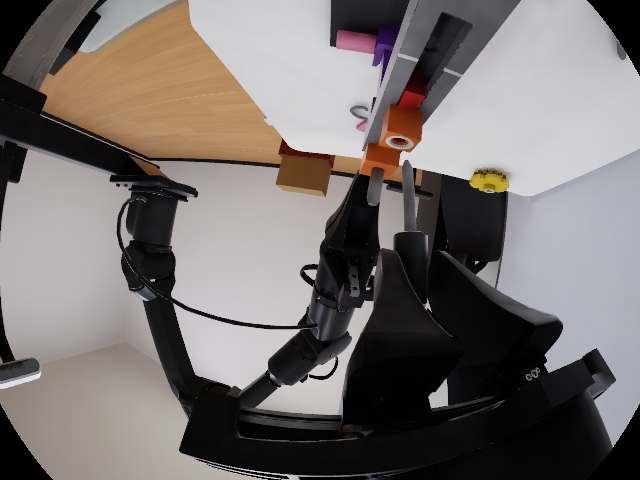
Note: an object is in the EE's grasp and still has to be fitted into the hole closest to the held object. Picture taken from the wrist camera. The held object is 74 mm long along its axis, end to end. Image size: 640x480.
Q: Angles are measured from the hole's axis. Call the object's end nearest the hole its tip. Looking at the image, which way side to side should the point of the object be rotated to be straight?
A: Right
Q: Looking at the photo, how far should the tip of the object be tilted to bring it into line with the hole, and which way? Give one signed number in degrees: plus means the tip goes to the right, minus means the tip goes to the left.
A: 10.3°
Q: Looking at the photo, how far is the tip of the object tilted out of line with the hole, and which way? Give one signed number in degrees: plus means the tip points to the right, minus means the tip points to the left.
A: -10.3°
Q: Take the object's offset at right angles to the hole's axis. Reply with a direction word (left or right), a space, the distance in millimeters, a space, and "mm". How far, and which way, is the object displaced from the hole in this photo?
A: right 4.7 mm
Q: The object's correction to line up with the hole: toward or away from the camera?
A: Toward
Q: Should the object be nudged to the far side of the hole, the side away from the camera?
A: No
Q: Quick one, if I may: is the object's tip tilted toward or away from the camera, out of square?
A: Away
